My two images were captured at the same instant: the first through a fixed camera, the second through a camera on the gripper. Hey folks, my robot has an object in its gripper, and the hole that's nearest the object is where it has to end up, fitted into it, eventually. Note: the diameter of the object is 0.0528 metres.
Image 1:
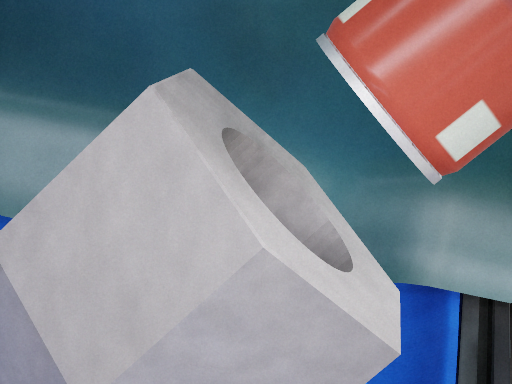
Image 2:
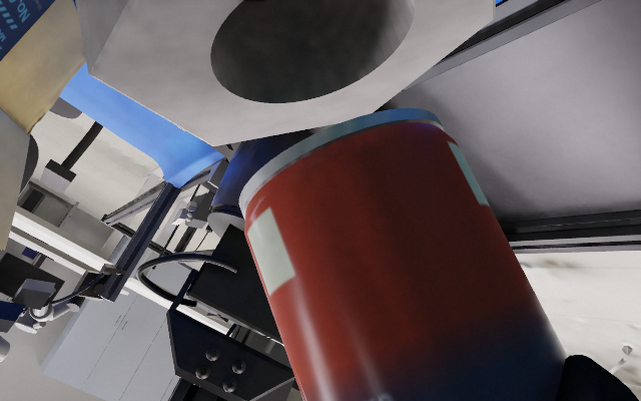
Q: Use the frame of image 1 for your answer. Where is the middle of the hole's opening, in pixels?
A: (288, 198)

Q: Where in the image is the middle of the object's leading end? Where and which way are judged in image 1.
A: (375, 111)

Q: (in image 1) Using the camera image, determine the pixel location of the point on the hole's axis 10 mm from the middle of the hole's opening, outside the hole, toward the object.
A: (314, 175)

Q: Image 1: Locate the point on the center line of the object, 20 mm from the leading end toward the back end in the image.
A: (433, 64)

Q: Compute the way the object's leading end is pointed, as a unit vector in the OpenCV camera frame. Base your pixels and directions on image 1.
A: [-0.76, 0.62, 0.17]

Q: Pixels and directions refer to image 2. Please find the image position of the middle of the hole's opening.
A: (314, 44)

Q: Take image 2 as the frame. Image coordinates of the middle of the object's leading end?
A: (341, 171)

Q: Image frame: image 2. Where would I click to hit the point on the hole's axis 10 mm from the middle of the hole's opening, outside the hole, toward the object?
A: (326, 77)

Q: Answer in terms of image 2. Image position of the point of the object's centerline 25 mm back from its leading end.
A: (383, 268)

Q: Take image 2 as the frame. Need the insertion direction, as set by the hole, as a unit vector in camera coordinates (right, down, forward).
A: [-0.29, -0.91, 0.30]

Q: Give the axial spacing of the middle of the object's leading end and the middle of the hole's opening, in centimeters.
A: 3.46 cm

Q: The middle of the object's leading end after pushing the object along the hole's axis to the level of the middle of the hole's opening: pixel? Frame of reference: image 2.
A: (300, 51)

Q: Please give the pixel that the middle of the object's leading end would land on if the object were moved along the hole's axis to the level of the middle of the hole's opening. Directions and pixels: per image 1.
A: (282, 195)

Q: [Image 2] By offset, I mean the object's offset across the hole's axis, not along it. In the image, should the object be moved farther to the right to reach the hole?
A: Yes

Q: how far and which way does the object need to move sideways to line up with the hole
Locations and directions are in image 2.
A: 3.9 mm right
